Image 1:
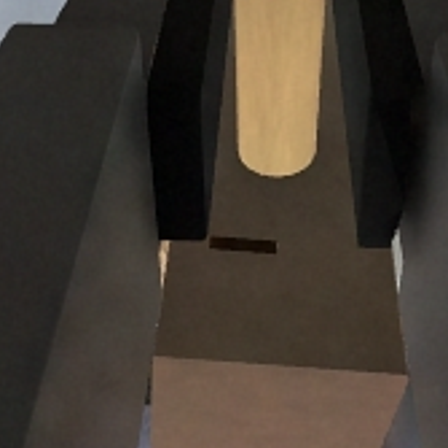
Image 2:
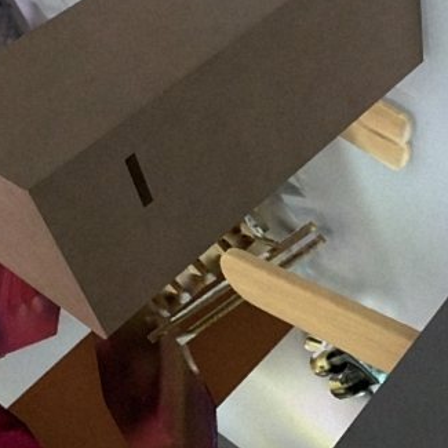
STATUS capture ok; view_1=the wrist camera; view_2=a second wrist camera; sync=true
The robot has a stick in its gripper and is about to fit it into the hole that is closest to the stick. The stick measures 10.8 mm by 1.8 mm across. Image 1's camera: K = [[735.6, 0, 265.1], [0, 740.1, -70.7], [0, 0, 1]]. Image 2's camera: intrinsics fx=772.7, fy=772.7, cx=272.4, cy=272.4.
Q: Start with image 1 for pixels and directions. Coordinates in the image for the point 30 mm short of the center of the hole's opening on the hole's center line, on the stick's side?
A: (258, 125)
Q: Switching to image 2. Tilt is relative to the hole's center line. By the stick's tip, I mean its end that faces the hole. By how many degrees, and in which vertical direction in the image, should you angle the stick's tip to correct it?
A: 3° up
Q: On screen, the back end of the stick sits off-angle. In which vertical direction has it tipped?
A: Up
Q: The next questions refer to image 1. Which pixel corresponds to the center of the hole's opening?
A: (243, 244)
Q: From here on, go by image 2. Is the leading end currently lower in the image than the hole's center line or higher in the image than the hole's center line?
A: lower
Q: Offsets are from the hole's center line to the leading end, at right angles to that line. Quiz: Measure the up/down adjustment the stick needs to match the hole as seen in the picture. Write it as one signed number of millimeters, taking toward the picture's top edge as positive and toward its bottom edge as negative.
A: +5.9 mm
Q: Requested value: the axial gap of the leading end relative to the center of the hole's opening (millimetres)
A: 26.1 mm
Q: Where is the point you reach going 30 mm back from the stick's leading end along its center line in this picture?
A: (372, 339)
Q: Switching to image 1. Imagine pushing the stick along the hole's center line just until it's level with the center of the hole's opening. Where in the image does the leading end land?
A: (260, 274)
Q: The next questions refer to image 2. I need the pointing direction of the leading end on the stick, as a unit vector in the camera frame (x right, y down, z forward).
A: [-0.71, -0.33, 0.62]
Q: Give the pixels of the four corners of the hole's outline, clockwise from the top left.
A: (124, 159), (134, 152), (153, 200), (143, 208)
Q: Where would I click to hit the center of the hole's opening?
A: (139, 181)
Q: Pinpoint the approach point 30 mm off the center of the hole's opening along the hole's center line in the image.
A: (259, 243)
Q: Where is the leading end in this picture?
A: (224, 267)
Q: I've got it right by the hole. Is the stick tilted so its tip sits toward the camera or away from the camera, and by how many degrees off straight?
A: Tip away from the camera, 4°
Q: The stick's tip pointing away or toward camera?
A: away
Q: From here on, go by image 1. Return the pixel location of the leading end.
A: (276, 172)
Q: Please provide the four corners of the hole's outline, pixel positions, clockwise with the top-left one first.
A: (210, 235), (277, 241), (276, 254), (209, 248)
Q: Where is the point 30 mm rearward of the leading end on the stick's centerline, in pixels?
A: (279, 12)
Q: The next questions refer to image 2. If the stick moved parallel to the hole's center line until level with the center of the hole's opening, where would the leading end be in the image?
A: (123, 209)
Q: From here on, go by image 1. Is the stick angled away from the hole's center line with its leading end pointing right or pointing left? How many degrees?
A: right, 5 degrees
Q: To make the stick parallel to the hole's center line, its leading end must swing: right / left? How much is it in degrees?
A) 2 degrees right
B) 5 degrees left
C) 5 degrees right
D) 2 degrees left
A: B
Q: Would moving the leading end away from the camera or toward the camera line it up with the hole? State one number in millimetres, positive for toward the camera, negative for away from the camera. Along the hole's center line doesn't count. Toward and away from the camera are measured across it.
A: -4.8
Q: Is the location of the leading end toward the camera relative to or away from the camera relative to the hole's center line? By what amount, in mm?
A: toward, 4.8 mm
